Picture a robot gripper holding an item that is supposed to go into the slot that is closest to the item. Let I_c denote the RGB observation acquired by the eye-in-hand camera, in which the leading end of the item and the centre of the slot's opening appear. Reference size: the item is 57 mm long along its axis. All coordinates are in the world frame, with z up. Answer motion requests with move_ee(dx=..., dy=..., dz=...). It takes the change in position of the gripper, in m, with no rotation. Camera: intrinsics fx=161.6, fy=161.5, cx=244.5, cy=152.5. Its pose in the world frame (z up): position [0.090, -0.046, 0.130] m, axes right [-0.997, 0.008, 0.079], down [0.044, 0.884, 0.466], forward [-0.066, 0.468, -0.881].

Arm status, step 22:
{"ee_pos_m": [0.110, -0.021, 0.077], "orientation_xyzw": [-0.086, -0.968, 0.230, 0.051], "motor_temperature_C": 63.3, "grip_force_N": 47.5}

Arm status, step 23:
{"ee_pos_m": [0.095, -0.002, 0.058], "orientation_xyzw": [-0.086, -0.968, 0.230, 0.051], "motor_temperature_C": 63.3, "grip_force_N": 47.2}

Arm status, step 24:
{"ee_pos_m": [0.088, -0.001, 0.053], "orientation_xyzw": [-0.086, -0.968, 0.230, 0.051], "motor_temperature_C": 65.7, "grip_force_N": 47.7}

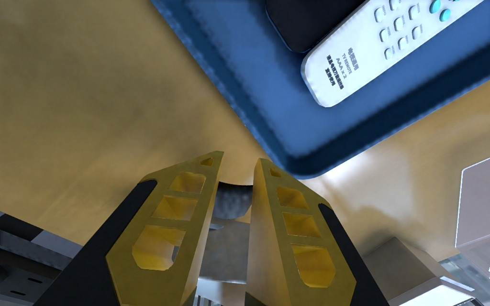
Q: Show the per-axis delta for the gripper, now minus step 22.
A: [-0.022, 0.020, -0.024]
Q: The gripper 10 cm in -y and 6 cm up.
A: move_ee(dx=0.000, dy=-0.100, dz=0.060)
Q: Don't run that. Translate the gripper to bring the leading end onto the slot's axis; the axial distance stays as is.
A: move_ee(dx=0.013, dy=-0.001, dz=0.007)
